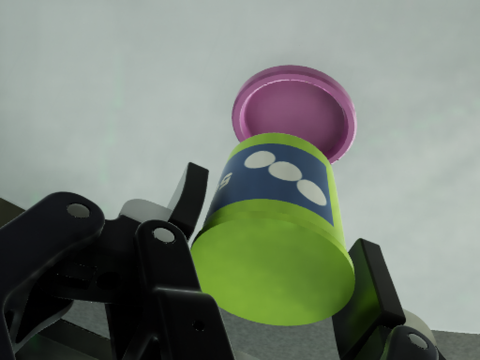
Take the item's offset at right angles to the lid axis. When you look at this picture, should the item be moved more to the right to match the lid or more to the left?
right
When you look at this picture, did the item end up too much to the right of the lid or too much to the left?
left
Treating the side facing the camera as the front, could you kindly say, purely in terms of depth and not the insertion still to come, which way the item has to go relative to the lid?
Toward the back
